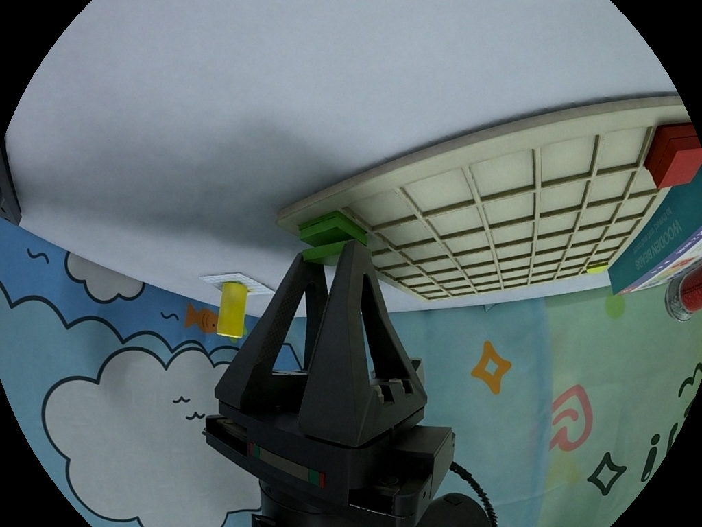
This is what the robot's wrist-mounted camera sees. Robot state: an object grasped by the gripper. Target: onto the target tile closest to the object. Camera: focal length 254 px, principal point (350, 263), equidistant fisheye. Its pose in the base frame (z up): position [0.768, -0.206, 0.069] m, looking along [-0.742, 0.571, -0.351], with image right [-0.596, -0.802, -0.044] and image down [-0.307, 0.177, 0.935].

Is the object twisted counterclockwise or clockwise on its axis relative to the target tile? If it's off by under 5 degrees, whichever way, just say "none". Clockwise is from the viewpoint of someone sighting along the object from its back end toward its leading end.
clockwise
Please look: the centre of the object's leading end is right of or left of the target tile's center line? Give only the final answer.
right
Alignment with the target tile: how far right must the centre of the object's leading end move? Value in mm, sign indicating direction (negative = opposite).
-2
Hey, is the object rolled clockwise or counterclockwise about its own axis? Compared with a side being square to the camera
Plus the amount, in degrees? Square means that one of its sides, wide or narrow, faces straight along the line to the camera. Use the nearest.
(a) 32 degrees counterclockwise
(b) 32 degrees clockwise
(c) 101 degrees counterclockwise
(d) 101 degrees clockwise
a
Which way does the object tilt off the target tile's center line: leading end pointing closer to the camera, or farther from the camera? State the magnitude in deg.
closer, 10 degrees
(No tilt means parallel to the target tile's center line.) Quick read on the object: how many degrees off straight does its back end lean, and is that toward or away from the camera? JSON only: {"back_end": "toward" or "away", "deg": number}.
{"back_end": "away", "deg": 10}
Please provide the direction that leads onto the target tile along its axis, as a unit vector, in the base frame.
[0.00, 0.00, -1.00]
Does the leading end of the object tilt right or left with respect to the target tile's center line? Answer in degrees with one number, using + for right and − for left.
-7
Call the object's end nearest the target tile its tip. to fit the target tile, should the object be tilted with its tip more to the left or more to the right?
right
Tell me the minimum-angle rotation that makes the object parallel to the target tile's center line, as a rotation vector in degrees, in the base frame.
[1, 12, 0]
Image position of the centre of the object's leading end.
(337, 249)
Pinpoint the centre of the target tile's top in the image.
(333, 242)
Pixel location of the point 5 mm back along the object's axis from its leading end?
(338, 259)
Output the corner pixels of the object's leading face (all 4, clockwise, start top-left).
(301, 250), (346, 240), (371, 249), (330, 257)
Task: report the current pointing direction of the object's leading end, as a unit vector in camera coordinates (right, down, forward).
[-0.07, -0.98, 0.17]
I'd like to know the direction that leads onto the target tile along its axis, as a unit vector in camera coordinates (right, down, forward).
[0.04, -0.94, 0.35]
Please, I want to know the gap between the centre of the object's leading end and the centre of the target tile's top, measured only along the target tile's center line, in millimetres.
4 mm
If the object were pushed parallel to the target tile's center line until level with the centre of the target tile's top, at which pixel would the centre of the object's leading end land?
(338, 241)
